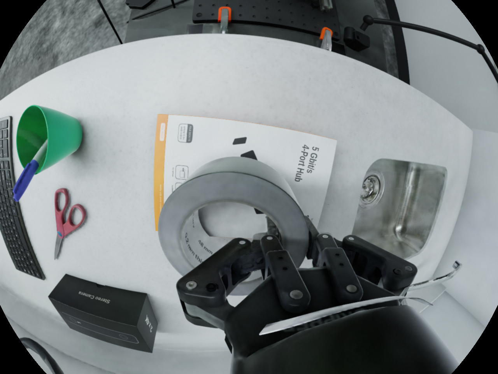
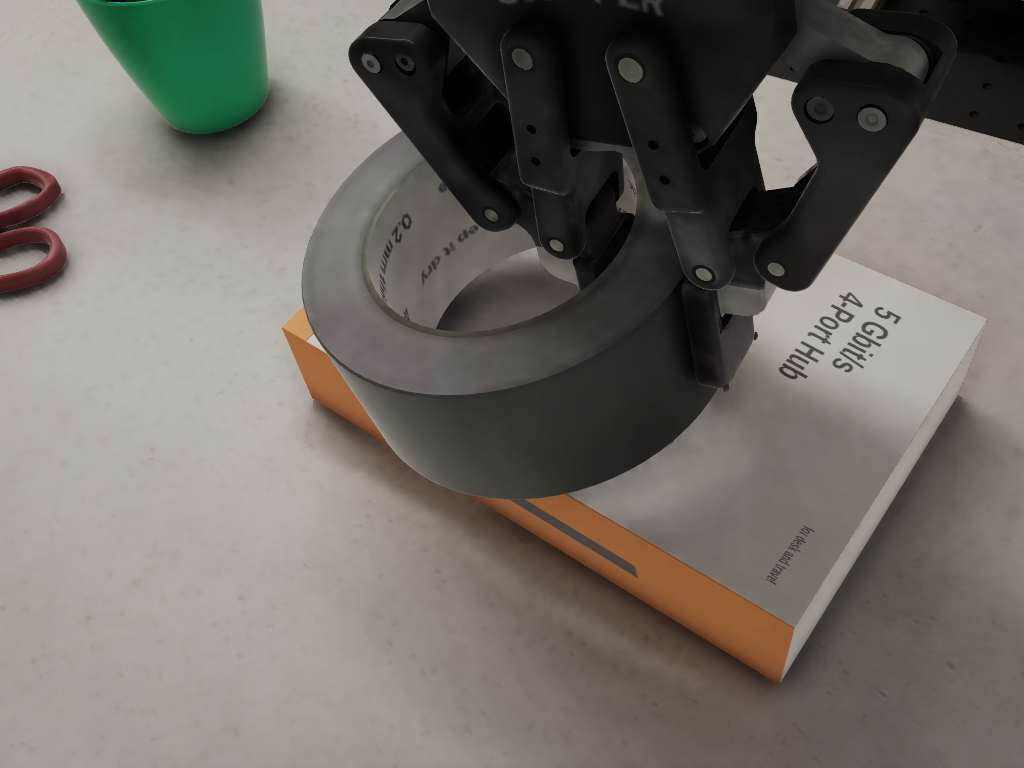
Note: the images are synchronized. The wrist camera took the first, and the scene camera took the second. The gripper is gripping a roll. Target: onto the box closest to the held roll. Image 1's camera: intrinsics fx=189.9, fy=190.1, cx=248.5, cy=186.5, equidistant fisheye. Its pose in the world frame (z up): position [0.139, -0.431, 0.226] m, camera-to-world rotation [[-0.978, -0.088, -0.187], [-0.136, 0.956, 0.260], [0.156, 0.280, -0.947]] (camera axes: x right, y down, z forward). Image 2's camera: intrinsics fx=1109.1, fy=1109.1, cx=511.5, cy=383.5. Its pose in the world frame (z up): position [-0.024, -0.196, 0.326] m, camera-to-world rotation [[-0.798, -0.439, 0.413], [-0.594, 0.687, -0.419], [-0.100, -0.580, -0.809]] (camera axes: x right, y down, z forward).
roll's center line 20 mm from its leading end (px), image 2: [528, 292]
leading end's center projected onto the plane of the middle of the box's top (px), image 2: [550, 368]
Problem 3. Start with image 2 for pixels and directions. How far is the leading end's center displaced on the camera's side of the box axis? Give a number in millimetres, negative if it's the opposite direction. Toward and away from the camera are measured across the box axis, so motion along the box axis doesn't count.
16.3
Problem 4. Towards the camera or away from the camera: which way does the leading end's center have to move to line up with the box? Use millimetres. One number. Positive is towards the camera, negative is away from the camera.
-16.3
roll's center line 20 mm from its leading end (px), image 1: [234, 227]
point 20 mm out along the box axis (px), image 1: [249, 191]
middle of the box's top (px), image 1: [246, 185]
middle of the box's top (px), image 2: [621, 323]
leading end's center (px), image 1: [236, 216]
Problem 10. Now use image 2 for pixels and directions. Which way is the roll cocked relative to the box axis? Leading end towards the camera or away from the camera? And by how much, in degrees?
2° towards
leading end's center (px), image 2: [546, 334]
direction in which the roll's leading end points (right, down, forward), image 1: [0.03, -0.34, 0.94]
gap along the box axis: 17.6 mm
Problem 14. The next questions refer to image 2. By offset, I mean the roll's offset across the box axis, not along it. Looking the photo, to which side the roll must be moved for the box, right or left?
Right
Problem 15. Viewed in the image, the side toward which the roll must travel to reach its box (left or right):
Right
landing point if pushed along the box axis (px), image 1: [234, 209]
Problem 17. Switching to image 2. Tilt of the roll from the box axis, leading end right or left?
right
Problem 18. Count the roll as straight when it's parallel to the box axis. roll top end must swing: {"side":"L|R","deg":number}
{"side":"R","deg":11}
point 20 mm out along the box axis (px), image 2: [620, 282]
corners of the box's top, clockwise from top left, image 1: [157, 113], [337, 139], [314, 239], [155, 231]
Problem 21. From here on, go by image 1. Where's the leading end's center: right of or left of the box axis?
left
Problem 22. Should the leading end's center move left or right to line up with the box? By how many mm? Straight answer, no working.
19.7 mm right
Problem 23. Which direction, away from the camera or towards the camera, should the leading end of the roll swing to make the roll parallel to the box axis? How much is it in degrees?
0°
